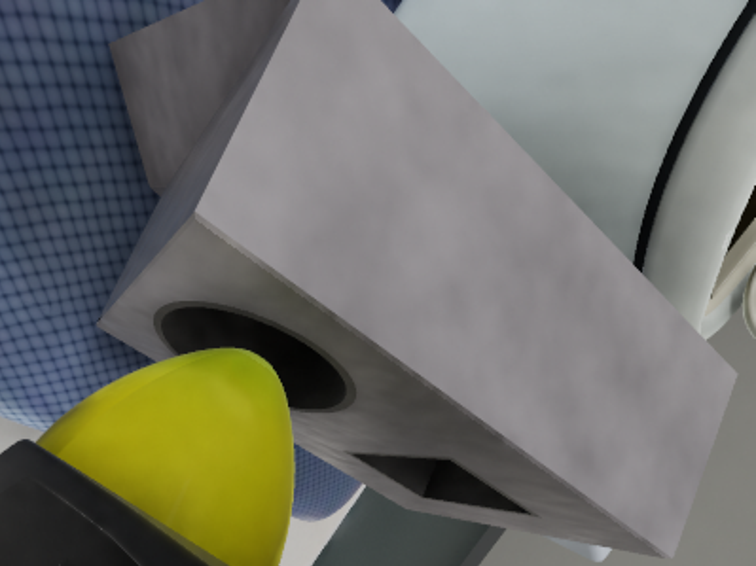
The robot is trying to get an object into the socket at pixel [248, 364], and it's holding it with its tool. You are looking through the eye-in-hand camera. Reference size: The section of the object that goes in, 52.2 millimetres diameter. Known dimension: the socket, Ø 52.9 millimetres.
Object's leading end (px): (259, 358)
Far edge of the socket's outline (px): (236, 390)
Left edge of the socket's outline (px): (161, 326)
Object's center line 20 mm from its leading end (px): (201, 440)
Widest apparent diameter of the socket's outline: 198 px
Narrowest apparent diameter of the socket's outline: 73 px
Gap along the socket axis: 10.3 mm
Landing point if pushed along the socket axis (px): (280, 313)
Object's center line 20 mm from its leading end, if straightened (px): (218, 447)

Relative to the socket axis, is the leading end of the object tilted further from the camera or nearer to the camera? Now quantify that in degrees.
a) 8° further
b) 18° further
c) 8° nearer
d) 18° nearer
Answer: c

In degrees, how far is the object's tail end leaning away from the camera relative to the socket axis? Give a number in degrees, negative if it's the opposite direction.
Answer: 8

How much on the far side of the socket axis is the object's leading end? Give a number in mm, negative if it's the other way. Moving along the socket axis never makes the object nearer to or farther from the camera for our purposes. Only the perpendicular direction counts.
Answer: -33.1

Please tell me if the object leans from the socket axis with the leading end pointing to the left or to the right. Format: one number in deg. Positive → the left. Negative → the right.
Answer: -10

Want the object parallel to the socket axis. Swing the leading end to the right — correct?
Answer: No
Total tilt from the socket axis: 13°
